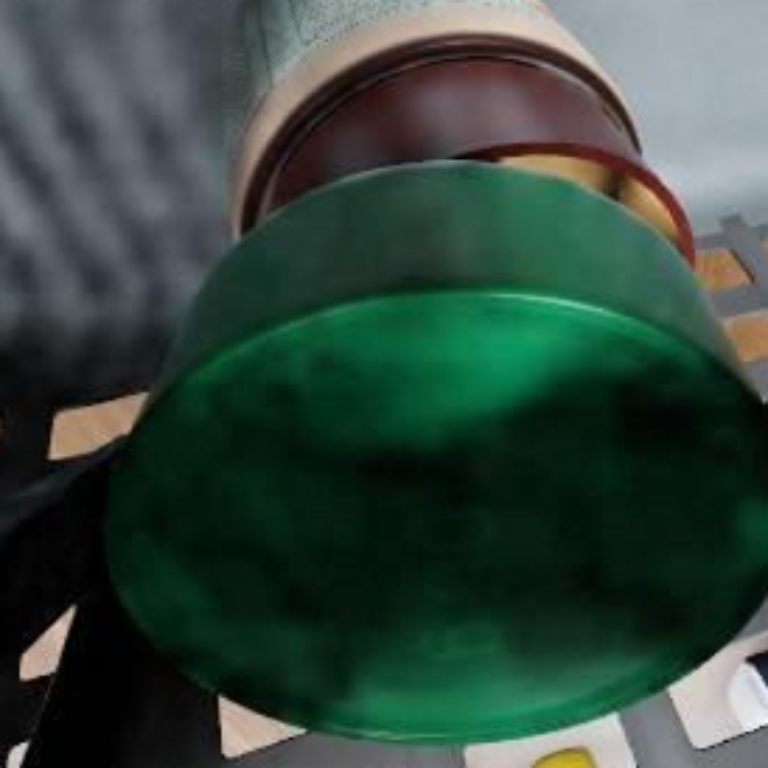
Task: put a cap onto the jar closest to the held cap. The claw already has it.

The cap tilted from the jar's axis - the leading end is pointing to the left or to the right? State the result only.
Right
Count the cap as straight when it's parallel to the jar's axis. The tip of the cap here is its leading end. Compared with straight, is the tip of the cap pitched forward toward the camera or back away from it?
The tip is pitched back away from the camera.
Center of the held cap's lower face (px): (459, 417)
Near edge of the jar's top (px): (440, 158)
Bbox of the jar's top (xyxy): [278, 141, 697, 471]
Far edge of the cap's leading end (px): (519, 578)
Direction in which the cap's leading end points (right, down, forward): [-0.08, -0.57, 0.82]
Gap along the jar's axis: 12.0 mm
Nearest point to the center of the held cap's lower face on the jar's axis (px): (529, 398)
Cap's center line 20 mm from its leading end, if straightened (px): (508, 557)
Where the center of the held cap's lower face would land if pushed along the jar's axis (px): (436, 351)
